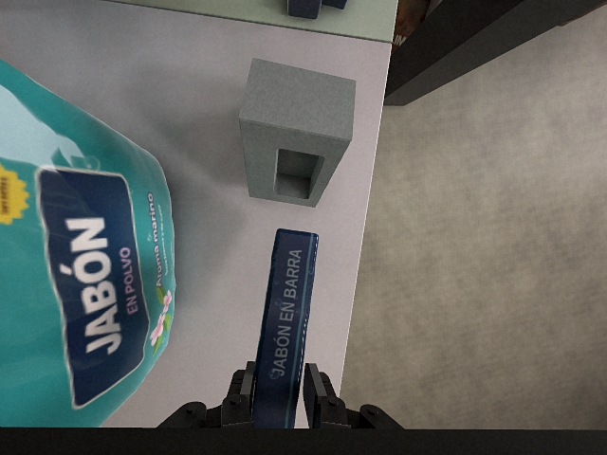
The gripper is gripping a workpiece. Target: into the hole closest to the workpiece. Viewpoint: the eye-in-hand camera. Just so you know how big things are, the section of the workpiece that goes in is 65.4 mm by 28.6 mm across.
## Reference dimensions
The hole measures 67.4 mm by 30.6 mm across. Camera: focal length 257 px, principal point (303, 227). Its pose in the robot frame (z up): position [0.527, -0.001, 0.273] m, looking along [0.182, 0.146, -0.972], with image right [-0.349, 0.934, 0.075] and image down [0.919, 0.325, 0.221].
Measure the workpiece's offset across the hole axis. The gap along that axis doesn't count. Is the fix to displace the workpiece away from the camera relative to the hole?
No
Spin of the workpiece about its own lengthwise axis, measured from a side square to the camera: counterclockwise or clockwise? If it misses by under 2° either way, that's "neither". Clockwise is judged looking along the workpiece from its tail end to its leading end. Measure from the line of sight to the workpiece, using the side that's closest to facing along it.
Clockwise
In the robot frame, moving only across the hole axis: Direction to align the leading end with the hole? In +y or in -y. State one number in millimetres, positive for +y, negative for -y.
-8
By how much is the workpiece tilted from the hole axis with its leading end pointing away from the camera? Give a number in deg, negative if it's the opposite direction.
-9
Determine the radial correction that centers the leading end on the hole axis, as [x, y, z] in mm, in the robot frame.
[-7.6, -7.6, 15.6]
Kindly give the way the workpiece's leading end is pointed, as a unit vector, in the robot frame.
[-0.92, -0.17, -0.35]
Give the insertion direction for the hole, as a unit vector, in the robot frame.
[-0.86, -0.16, -0.49]
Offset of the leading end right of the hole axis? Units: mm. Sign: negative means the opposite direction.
5
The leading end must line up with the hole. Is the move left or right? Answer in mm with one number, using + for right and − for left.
-5
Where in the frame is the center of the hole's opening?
(295, 178)
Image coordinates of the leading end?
(294, 234)
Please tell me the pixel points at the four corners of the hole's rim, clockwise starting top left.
(276, 147), (326, 157), (308, 199), (272, 193)
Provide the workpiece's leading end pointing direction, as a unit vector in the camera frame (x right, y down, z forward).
[0.14, -0.98, 0.14]
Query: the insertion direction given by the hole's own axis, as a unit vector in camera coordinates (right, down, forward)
[0.11, -0.95, 0.30]
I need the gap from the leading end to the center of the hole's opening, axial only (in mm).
37 mm
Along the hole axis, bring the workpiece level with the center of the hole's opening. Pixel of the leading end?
(300, 190)
